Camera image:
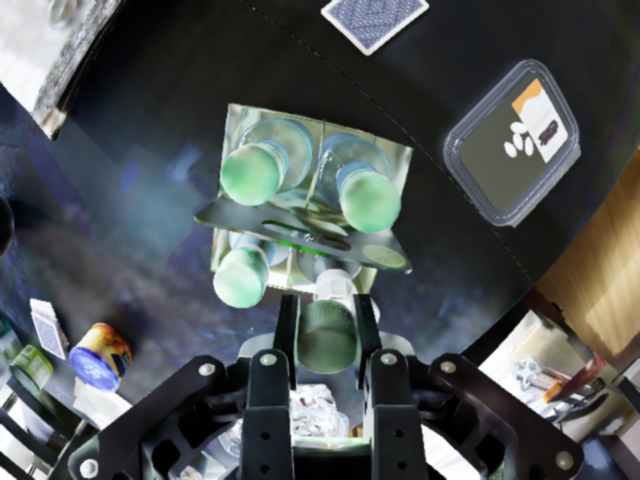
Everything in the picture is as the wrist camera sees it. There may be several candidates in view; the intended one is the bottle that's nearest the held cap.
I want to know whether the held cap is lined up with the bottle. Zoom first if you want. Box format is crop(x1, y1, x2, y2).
crop(250, 260, 370, 380)
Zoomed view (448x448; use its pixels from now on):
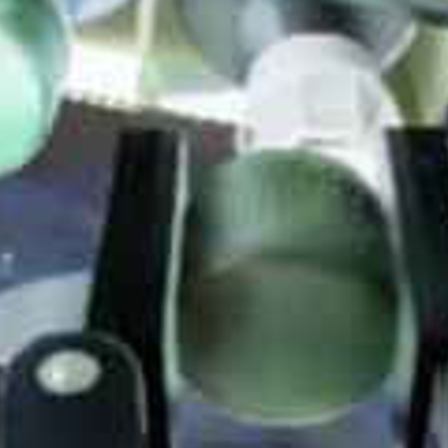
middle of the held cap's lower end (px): (283, 237)
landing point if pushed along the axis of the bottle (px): (280, 157)
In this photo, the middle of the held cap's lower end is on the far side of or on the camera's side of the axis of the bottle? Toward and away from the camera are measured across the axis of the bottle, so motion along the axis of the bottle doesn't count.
camera's side
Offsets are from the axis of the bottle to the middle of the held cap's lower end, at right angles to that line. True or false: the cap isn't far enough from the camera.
True
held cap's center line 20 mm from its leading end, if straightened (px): (288, 354)
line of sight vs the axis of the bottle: 36.1°
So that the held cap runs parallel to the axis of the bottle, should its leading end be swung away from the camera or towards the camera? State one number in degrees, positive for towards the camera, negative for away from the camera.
4.0
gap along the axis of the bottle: 17.0 mm
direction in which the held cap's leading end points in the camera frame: [0.00, -0.32, 0.95]
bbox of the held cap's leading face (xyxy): [178, 146, 388, 319]
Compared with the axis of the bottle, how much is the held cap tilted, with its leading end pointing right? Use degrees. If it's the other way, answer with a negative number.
0.3
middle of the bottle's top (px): (324, 190)
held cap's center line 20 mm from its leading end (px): (287, 344)
